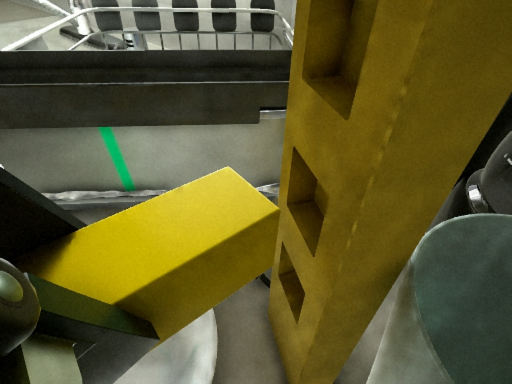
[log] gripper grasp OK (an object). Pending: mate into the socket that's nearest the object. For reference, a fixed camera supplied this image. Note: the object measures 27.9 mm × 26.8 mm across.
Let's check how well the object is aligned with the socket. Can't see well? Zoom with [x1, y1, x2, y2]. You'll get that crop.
[80, 10, 380, 310]
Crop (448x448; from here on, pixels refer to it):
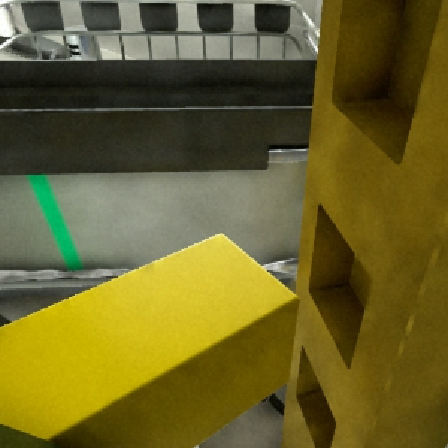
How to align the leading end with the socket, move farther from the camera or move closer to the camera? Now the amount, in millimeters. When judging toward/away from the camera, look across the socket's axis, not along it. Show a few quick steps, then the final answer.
Leading end at (257, 307), socket at (334, 286)
Gap along the axis ≈ 18.8 mm
Pushed straight in, it lands at (333, 293)
Its miss has a component of 2.0 px farther from the camera
Scale that way ≈ 1.52 px/mm
Offset = 2.0 / 1.52 = 1.3 mm
Answer: closer, 1.3 mm
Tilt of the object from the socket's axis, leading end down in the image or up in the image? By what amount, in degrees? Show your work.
Leading end at (257, 307)
30 mm back along its center line: (137, 374)
If it were straight, that would be at (122, 333)
The difference has a component of 41.1 px down in the image
At about 4.9 px/mm, that's 41.1 / 4.9 = 8.4 mm
Its rear end leans asin(8.4 / 30) = 16° that way, so its leading end points up in the image
Answer: up, 16°
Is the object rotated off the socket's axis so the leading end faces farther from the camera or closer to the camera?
farther
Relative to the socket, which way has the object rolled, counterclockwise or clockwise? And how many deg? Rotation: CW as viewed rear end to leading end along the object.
0°
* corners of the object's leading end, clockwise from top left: (222, 230), (302, 297), (291, 382), (224, 314)
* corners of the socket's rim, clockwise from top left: (318, 201), (372, 279), (349, 371), (308, 290)
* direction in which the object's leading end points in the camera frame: [0.78, -0.39, 0.49]
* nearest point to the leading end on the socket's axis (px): (257, 300)
